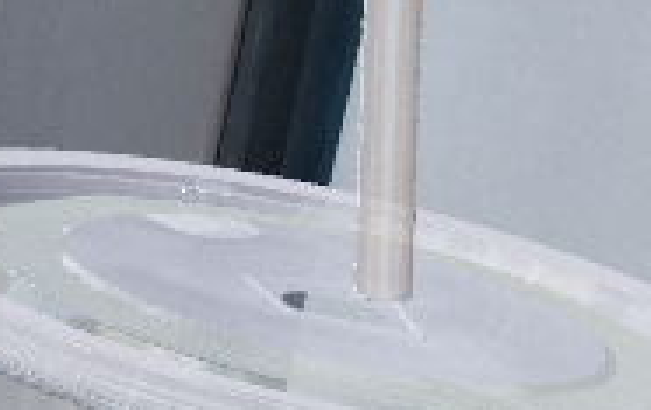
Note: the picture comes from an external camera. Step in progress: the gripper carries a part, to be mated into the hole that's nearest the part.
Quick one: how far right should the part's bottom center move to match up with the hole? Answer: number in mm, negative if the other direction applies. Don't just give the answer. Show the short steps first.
Bottom at [383, 297], hole at [349, 304]
Gap along the axis ≈ 2.7 mm
Pushed straight in, it lands at [377, 323]
Its miss has a component of 31.1 px right
Scale that way ≈ 9.95 px/mm
Offset = 31.1 / 9.95 = 3.1 mm
So: -3.1
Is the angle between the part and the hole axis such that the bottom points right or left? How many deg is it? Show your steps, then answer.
Bottom at [383, 297]
20 mm back along its center line: [390, 96]
If it were straight, that would be at [423, 104]
The difference has a component of 34.3 px left
At about 10.11 px/mm, that's 34.3 / 10.11 = 3.4 mm
Its top leans asin(3.4 / 20) = 10° that way, so its bottom points right
So: 10° right
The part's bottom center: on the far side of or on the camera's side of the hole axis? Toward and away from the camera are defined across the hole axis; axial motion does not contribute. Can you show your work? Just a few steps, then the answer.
Bottom at [383, 297], hole at [349, 304]
Gap along the axis ≈ 2.7 mm
Pushed straight in, it lands at [377, 323]
Its miss has a component of 13.3 px towards the camera
Scale that way ≈ 2.31 px/mm
Offset = 13.3 / 2.31 = 5.8 mm
So: Camera's side
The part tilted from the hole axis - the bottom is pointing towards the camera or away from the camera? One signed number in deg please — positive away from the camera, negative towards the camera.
-7
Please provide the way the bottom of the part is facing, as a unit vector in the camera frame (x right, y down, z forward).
[-0.04, 0.99, 0.10]
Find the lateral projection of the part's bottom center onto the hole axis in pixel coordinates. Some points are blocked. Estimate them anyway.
[355, 278]
